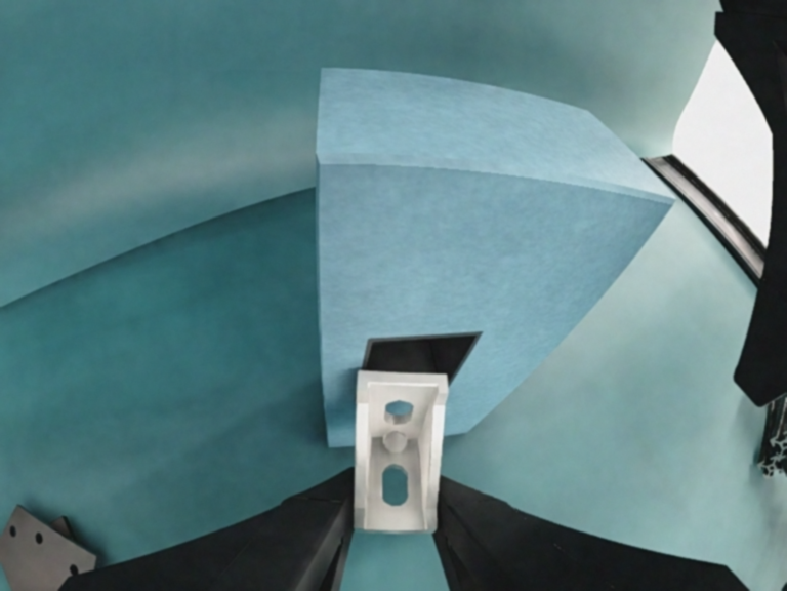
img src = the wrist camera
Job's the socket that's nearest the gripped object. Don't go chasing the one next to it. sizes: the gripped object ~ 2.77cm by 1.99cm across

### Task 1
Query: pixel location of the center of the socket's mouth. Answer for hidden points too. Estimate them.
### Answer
(412, 372)
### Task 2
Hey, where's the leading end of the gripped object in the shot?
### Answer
(397, 407)
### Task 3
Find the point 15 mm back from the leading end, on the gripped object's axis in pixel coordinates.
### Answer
(398, 464)
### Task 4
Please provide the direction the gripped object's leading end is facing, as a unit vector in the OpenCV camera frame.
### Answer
[0.00, -0.65, 0.76]
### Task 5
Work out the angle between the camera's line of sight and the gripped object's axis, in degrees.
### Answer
59
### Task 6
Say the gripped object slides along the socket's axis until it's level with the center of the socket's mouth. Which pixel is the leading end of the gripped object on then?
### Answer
(393, 382)
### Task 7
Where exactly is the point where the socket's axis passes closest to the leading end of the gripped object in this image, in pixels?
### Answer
(416, 397)
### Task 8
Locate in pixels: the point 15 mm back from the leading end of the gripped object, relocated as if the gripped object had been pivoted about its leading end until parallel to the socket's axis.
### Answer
(407, 468)
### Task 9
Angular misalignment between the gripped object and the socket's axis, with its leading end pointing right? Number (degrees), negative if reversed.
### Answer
7
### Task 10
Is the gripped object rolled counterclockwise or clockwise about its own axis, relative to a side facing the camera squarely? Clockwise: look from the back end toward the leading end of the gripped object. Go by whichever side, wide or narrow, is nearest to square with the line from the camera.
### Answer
clockwise
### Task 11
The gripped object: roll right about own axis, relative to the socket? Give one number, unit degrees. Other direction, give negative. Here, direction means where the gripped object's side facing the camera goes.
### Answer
-4
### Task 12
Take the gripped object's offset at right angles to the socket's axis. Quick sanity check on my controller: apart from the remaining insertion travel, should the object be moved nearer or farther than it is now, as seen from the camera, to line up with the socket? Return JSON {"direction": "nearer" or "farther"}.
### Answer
{"direction": "nearer"}
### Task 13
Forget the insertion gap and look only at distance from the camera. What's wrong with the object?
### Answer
Too far from the camera.
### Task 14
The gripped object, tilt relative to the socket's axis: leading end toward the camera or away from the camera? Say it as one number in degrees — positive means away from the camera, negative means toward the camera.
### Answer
13
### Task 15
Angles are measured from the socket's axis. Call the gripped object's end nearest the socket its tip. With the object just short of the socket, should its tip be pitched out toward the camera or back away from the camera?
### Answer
Out toward the camera
